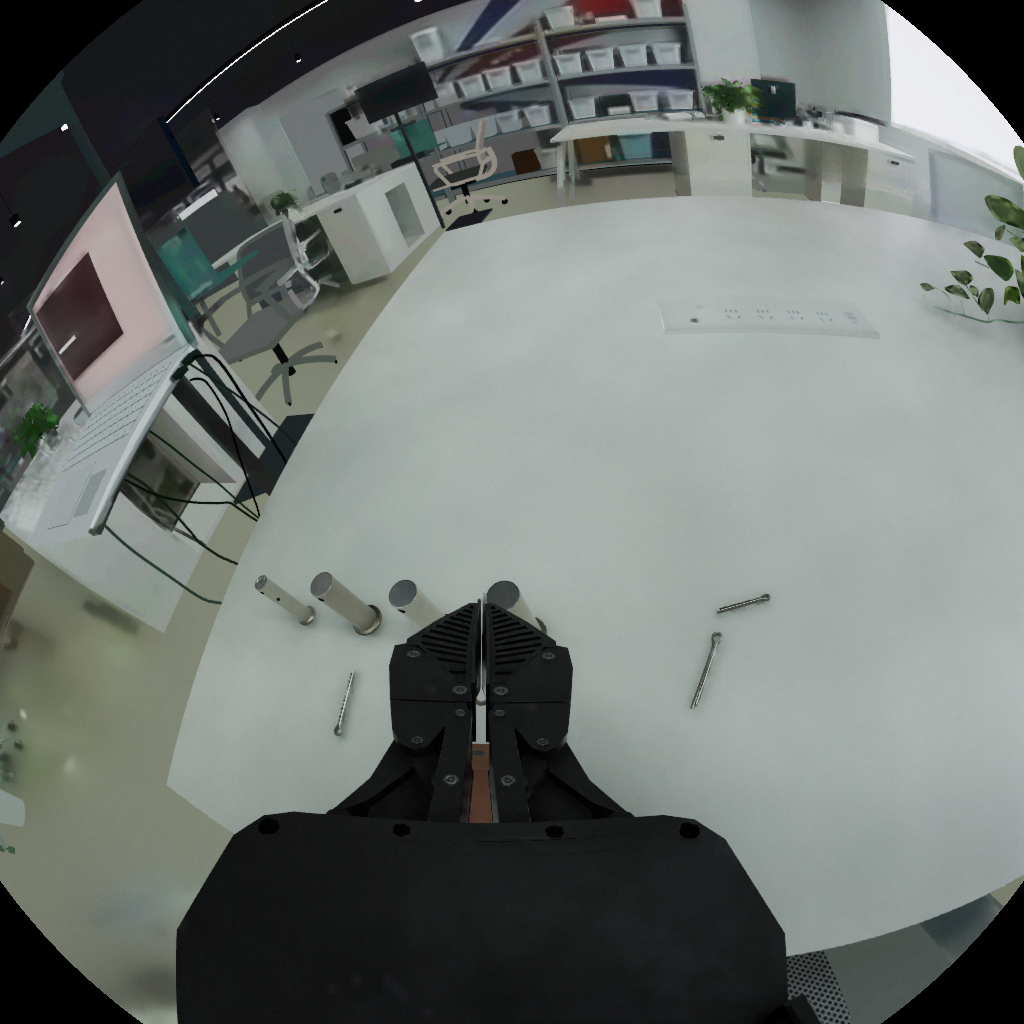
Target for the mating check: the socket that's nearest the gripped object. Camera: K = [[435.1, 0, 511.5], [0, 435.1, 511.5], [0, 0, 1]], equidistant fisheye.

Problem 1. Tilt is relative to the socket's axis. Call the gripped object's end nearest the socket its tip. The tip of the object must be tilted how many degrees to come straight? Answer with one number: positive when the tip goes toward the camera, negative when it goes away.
-3°
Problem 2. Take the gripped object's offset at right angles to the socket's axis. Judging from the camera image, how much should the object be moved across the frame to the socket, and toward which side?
2.9 mm toward the left
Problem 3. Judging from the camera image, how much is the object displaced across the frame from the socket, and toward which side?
2.9 mm toward the right
